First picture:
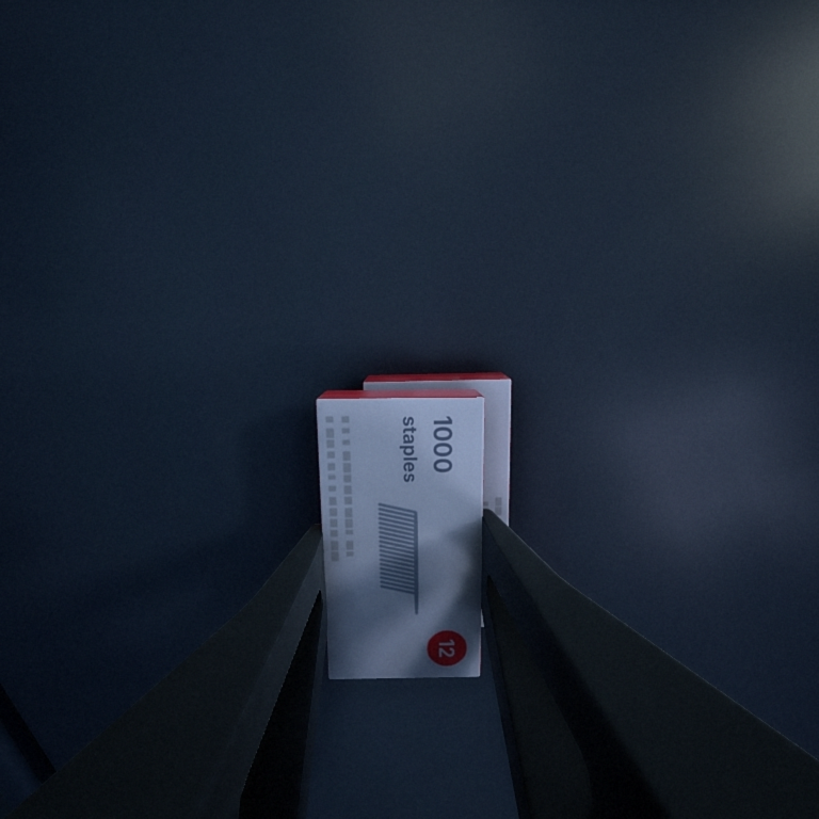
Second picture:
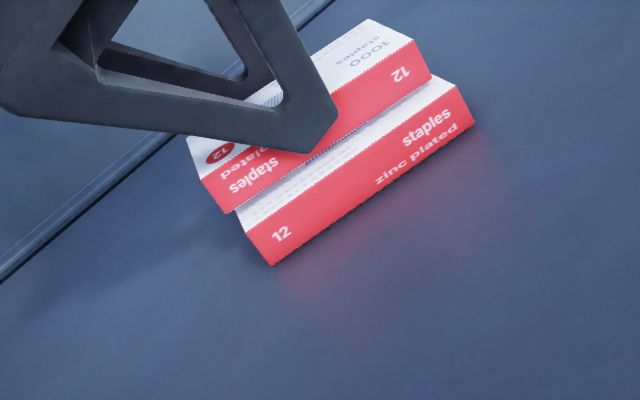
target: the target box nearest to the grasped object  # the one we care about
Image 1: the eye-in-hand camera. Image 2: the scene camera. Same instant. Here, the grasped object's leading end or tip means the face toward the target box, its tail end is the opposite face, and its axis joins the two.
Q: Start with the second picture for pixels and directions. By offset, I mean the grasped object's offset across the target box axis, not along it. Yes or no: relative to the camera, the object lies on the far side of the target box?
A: Yes
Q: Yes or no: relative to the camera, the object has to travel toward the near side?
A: Yes
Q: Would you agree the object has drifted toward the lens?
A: No
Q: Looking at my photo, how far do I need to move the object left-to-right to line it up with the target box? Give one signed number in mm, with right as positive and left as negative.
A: +3 mm
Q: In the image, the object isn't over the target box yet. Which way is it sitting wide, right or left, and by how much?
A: Left, 3 mm
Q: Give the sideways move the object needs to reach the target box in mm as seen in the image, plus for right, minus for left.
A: +3 mm
